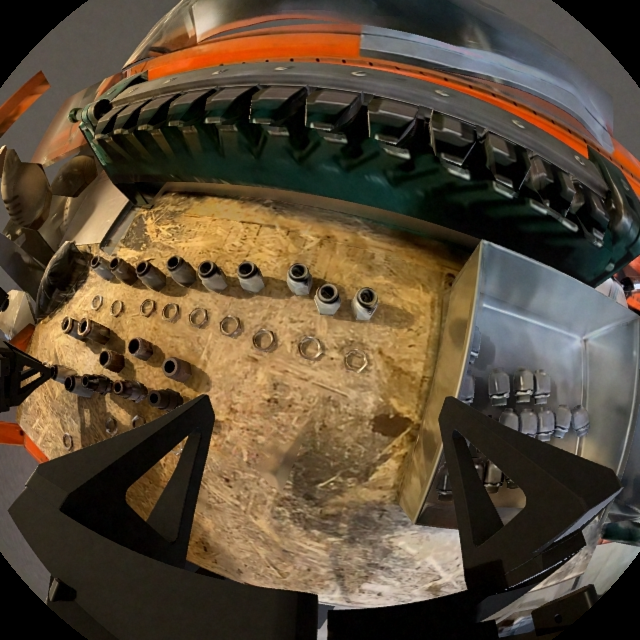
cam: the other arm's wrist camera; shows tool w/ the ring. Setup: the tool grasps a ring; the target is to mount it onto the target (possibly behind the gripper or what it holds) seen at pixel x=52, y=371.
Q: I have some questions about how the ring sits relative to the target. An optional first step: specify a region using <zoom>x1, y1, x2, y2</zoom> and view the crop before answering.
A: <zoom>0, 320, 100, 420</zoom>
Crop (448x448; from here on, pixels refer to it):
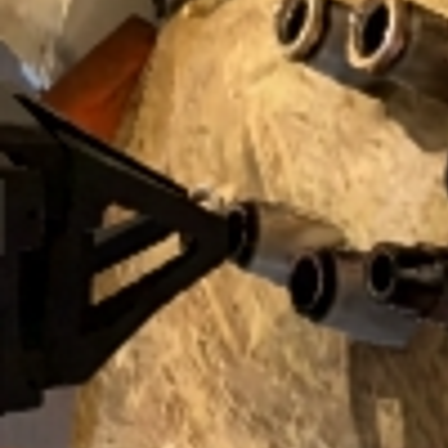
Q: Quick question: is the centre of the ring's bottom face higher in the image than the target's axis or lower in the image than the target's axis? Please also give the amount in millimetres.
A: lower, 1.7 mm
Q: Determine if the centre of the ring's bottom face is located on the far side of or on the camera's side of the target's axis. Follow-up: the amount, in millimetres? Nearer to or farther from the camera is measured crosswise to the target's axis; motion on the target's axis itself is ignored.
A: Can't tell exactly from this view: somewhere between 5.0 mm to the camera's side and 8.0 mm to the far side. I'd look again from closer, or from another side.
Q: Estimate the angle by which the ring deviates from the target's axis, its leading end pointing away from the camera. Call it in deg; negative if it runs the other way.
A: +2
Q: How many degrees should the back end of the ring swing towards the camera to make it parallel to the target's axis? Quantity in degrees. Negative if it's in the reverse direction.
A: -2
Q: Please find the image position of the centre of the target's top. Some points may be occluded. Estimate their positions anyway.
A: (233, 230)
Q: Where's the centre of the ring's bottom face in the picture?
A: (206, 228)
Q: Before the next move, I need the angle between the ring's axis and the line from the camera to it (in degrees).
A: 56°
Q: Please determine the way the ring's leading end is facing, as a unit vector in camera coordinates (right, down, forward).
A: [-0.01, 0.33, 0.95]
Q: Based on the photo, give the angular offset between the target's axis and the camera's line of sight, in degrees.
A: 57°
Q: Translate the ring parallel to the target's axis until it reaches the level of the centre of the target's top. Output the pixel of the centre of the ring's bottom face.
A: (231, 235)
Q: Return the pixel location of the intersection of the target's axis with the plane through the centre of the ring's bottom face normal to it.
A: (207, 223)
